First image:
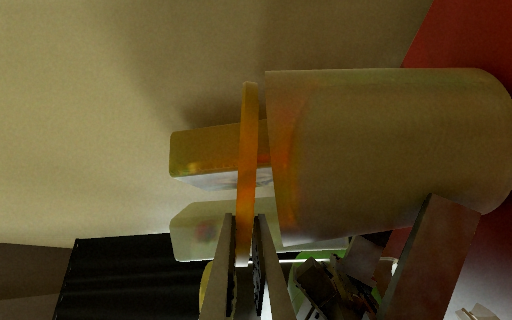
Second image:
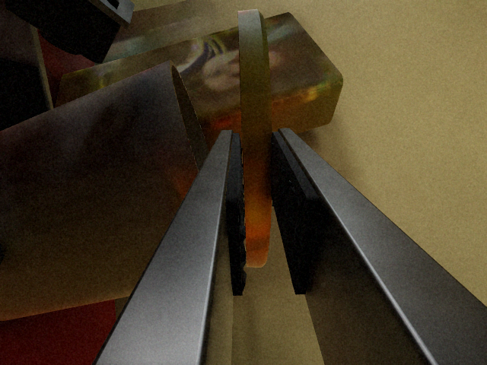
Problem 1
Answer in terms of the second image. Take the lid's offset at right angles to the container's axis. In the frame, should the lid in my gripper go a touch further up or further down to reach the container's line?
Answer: down

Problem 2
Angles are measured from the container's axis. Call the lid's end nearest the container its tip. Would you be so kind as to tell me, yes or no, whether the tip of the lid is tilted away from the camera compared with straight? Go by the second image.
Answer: Yes

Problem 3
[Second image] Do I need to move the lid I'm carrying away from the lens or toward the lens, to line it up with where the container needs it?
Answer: I need to move it away from the lens.

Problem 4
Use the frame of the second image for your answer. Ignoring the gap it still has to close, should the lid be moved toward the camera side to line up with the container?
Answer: No

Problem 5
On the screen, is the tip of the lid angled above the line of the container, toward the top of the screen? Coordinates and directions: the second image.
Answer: Yes

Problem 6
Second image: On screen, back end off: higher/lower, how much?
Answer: Lower, 14.8°

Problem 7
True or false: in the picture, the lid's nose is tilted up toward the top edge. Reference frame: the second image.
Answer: True
